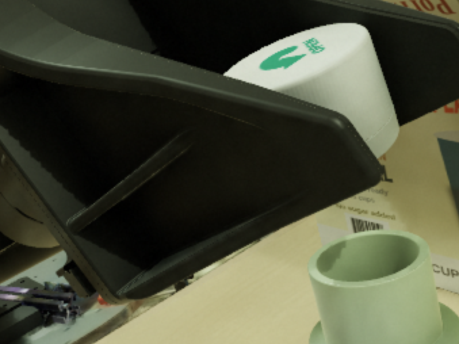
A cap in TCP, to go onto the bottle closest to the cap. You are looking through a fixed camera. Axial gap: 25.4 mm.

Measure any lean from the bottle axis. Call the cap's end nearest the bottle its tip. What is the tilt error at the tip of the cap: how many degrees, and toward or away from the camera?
7° away from the camera

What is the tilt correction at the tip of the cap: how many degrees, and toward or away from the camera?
7° toward the camera
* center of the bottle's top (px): (366, 255)
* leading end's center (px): (319, 150)
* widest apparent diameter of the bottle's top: 123 px
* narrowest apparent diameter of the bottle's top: 54 px
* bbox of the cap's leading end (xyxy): [247, 112, 399, 192]
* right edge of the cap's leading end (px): (398, 124)
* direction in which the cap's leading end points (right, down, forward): [0.41, 0.80, 0.43]
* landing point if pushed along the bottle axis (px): (344, 259)
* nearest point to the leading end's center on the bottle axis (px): (342, 145)
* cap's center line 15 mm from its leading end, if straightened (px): (303, 78)
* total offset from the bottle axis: 5 mm
